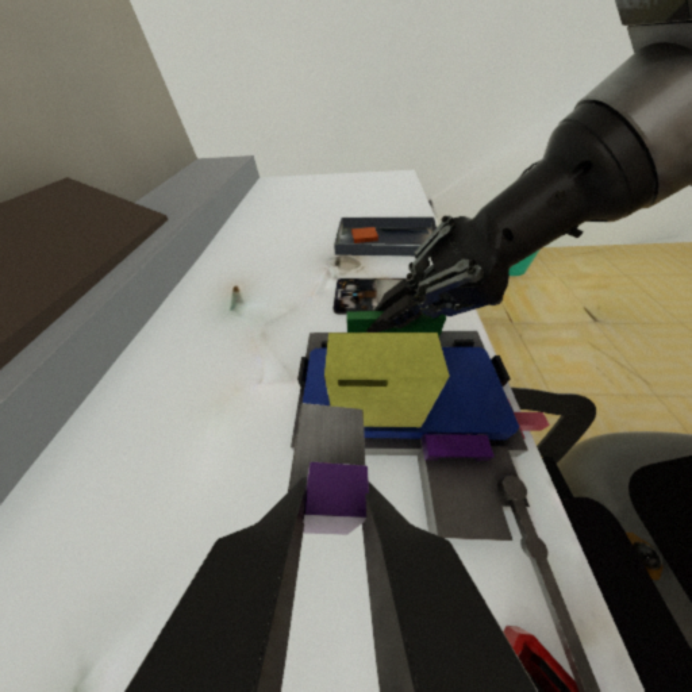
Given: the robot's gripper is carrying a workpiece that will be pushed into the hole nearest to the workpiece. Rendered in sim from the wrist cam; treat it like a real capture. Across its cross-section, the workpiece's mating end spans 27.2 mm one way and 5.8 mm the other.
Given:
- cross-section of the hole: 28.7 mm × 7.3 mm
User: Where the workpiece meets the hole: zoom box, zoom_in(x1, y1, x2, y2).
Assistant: zoom_in(190, 330, 480, 620)
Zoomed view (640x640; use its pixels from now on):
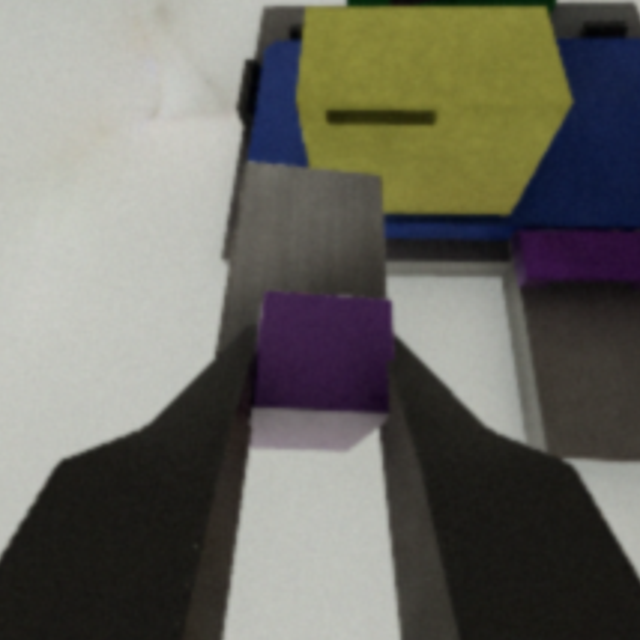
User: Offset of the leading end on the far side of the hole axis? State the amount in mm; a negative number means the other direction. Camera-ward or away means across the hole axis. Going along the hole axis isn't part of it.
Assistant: -20
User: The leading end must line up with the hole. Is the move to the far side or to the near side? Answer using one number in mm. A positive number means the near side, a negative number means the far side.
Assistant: -20
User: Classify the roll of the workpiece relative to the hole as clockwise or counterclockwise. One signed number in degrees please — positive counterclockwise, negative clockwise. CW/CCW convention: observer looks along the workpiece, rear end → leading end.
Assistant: -12
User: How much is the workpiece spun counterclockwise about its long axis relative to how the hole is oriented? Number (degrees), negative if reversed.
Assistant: -12
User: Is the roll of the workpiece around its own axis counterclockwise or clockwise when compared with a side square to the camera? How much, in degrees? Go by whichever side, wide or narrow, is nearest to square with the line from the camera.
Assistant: 6° clockwise
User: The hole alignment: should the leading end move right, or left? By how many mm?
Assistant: 15 mm right
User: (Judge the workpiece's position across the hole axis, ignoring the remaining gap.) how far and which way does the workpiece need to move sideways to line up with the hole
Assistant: 15 mm right
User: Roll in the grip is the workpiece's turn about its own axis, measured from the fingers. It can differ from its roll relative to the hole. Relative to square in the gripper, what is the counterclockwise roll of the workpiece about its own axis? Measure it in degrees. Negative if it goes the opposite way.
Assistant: -7
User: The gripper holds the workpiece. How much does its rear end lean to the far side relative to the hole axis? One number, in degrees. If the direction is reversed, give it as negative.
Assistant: -6
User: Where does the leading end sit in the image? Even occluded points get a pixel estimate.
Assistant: x=313, y=174
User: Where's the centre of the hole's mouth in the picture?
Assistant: x=381, y=117
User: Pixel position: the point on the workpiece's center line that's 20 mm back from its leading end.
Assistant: x=307, y=275
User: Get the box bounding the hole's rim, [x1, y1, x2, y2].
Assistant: [325, 109, 438, 125]
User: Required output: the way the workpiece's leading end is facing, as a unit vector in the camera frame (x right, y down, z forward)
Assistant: [0.01, -0.71, 0.70]
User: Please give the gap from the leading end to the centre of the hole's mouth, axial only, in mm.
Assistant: 25
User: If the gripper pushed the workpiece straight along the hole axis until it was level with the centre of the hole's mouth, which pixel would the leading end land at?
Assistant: x=320, y=73
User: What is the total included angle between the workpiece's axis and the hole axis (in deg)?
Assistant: 6
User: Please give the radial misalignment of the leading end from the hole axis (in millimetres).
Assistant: 25
